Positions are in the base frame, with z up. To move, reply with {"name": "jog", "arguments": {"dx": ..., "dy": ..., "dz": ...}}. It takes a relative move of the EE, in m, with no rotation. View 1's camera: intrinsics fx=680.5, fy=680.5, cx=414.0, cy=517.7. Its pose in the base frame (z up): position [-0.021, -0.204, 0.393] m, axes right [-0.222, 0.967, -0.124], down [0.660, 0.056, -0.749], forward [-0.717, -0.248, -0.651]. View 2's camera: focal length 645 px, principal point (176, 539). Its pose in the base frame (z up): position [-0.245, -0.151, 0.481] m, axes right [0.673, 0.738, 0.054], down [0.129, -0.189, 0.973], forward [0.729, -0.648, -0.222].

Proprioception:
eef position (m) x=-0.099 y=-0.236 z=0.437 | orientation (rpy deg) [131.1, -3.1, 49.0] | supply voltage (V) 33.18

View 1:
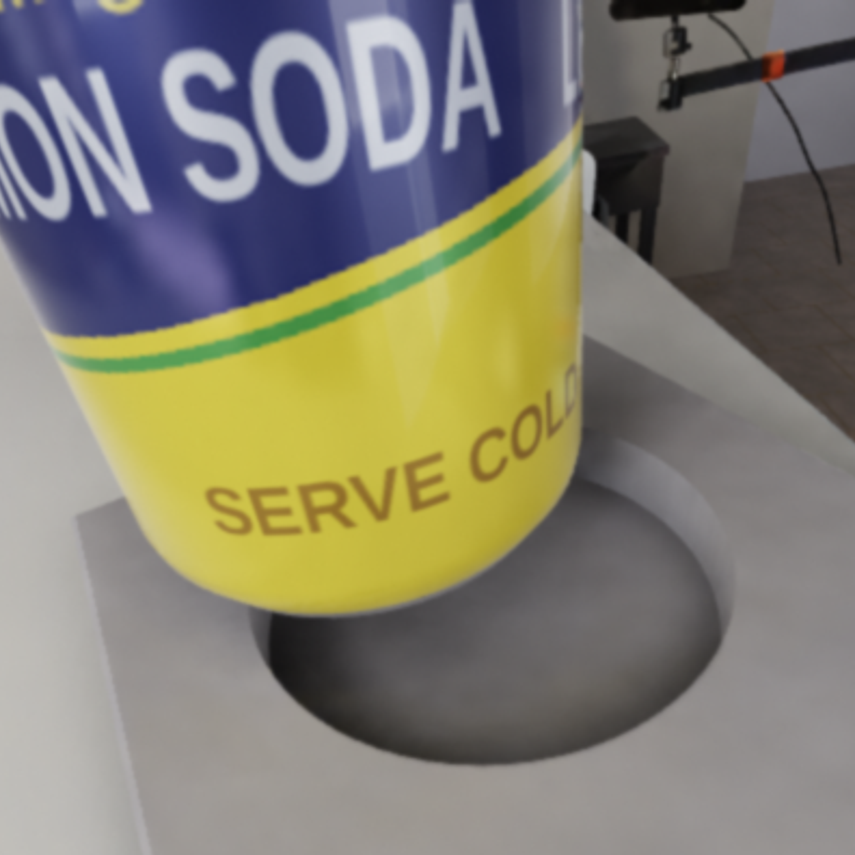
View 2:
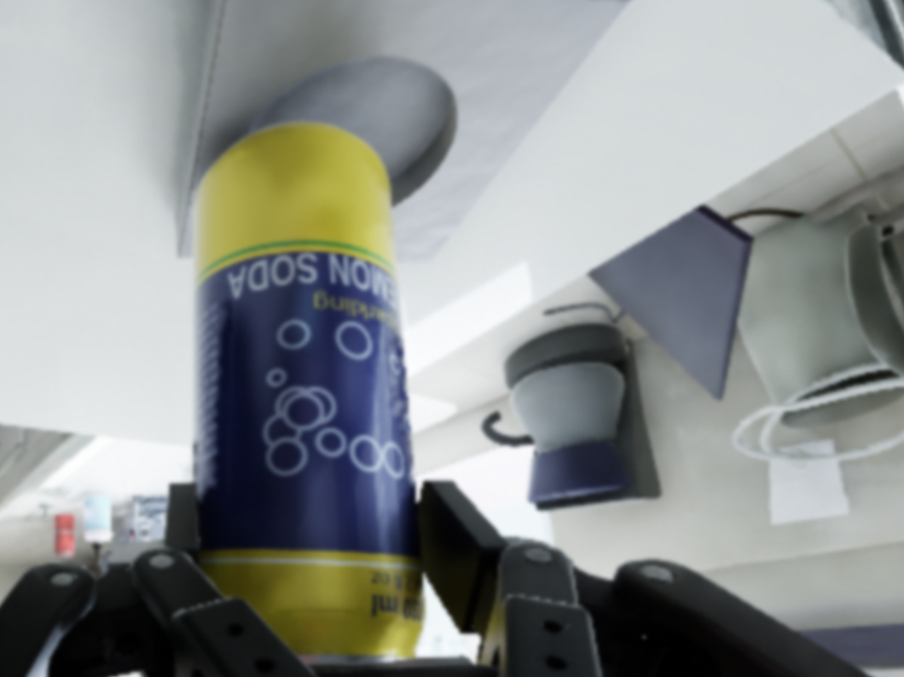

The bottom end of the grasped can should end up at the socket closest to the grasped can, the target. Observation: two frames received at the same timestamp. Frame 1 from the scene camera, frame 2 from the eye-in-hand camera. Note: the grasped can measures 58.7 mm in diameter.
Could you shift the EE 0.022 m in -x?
{"name": "jog", "arguments": {"dx": -0.022, "dy": 0.000, "dz": 0.000}}

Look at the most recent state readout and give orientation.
[131.1, -3.1, 49.0]

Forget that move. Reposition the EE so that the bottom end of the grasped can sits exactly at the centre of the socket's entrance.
{"name": "jog", "arguments": {"dx": 0.005, "dy": 0.017, "dz": -0.004}}
